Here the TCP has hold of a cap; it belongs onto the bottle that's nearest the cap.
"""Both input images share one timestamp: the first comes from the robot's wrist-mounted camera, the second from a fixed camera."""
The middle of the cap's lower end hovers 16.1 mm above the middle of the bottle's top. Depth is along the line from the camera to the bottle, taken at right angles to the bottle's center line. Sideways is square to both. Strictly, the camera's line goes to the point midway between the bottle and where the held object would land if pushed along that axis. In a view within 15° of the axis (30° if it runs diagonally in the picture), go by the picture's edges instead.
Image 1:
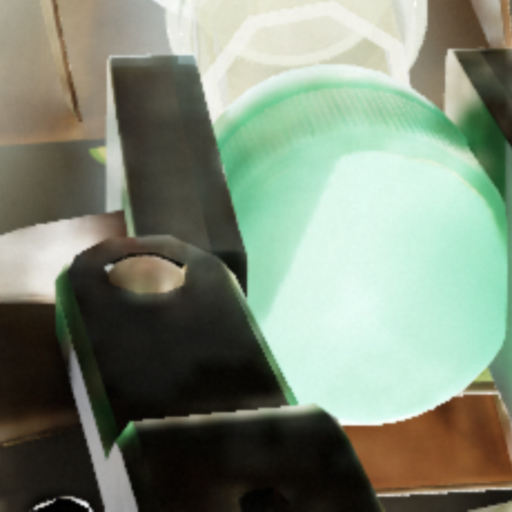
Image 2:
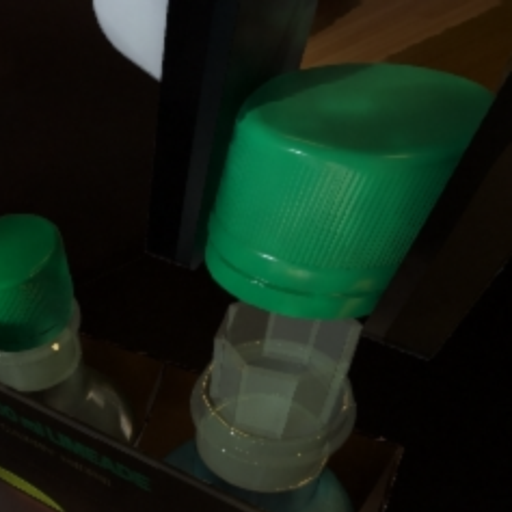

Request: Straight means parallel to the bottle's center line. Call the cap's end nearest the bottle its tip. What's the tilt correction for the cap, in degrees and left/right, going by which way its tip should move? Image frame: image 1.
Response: 5.8° right

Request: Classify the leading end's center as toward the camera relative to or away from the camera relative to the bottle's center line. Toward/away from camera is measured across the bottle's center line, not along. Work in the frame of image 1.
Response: away

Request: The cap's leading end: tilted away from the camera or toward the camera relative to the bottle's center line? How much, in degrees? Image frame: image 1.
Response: away, 8.5 degrees

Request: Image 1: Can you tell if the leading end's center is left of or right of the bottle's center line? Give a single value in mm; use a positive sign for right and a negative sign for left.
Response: 0.2
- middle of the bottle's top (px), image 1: [308, 98]
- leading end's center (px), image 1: [326, 198]
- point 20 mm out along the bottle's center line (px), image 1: [324, 202]
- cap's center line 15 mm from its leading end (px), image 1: [356, 263]
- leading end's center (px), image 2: [302, 260]
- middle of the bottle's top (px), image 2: [285, 332]
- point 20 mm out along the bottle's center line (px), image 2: [311, 226]
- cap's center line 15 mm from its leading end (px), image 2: [349, 146]
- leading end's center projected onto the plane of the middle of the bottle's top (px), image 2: [283, 341]
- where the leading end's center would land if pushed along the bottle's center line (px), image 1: [313, 115]
